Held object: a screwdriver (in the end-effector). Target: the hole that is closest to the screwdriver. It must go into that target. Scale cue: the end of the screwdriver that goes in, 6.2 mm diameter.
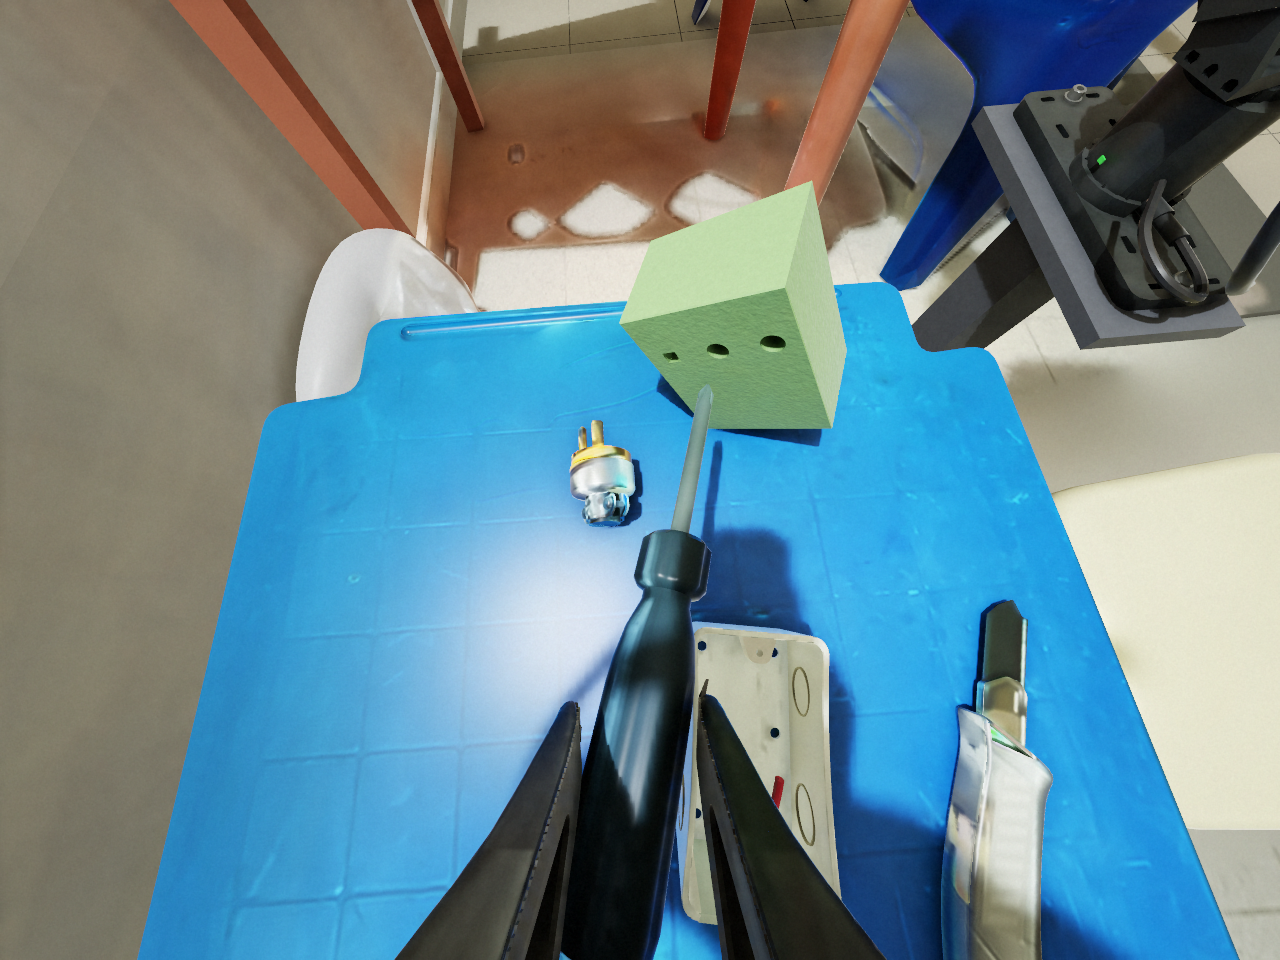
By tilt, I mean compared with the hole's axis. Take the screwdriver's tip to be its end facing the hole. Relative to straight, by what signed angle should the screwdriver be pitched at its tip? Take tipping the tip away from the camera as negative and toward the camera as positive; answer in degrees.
+14°
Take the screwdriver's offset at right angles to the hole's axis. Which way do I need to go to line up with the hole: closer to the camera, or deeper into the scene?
Deeper into the scene.
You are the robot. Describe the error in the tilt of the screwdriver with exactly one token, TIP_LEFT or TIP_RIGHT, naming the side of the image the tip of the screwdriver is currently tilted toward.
TIP_LEFT
